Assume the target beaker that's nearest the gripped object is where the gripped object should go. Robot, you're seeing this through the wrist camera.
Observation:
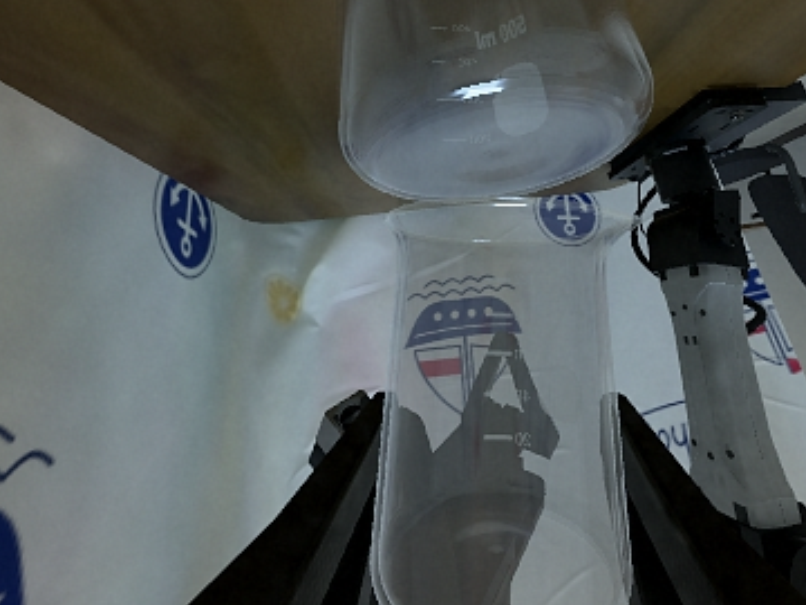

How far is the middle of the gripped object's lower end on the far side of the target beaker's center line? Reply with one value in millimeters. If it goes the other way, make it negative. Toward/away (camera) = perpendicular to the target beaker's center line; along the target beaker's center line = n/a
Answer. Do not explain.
-4
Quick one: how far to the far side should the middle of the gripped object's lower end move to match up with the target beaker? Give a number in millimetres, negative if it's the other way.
4
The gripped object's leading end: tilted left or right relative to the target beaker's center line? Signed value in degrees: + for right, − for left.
10
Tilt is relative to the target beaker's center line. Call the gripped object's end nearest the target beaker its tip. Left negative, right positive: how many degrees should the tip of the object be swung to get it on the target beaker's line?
-10°
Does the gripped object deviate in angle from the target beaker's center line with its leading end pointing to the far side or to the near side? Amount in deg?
0°
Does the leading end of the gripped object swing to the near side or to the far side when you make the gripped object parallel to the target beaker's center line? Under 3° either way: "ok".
ok
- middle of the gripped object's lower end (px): (508,223)
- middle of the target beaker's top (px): (502,165)
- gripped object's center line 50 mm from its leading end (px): (509,451)
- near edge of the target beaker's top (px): (490,93)
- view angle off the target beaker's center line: 69°
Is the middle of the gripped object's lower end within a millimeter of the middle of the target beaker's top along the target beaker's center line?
no
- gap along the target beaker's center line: 18 mm
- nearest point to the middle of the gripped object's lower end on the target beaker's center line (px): (513,225)
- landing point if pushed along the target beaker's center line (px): (496,160)
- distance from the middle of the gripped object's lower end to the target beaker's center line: 5 mm
